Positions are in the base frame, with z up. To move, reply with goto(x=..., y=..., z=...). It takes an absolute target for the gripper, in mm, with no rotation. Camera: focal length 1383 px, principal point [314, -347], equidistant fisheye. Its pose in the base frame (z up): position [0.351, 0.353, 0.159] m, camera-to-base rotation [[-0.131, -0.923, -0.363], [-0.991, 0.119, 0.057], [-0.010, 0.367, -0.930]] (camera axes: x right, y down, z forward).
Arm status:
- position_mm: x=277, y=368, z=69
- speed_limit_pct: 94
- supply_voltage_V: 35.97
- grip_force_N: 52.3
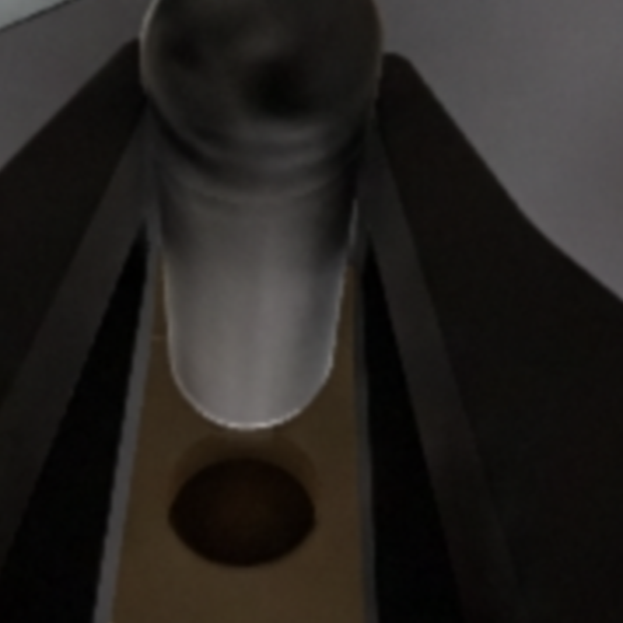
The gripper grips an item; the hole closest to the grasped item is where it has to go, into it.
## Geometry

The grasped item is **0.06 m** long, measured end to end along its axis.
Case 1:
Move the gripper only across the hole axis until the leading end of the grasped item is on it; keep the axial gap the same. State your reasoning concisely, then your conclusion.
Now at x=277, y=368, z=69
Move by x=-1, y=0, z=5
x: 277 - 1 = 276
y: 368 + 0 = 368
z: 69 + 5 = 74
Final answer: goto(x=276, y=368, z=74)
